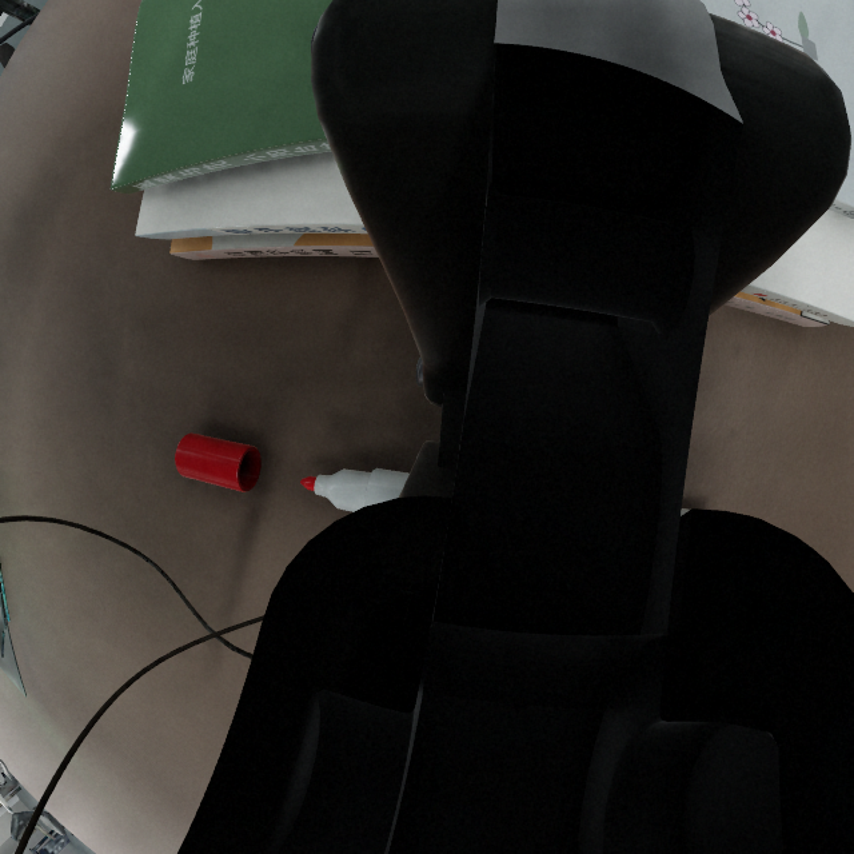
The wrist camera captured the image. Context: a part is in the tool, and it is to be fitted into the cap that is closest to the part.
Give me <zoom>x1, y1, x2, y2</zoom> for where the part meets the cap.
<zoom>210, 390, 410, 590</zoom>
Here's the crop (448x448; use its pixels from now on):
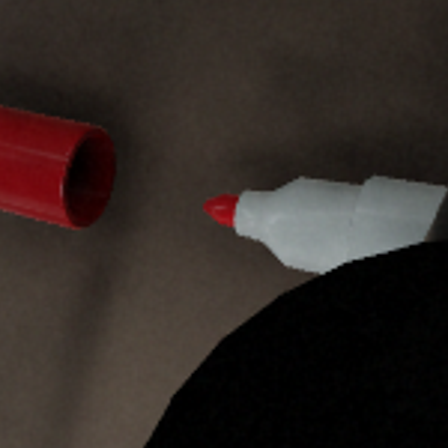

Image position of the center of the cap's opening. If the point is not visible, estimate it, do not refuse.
(90, 178)

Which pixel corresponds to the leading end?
(205, 205)

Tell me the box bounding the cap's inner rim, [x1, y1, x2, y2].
[66, 135, 112, 221]

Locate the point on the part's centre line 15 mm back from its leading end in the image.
(301, 223)

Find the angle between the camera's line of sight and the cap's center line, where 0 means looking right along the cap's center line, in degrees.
59.8

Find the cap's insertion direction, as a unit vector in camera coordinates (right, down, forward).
[-0.98, -0.15, 0.15]

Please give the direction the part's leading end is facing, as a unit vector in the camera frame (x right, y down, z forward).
[-0.98, -0.13, 0.14]

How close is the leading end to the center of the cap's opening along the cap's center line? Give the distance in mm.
22 mm

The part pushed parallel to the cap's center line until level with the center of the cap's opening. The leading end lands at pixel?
(78, 177)

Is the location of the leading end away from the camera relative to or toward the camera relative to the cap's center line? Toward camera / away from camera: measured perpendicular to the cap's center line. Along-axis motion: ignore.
toward

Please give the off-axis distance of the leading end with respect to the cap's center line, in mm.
4
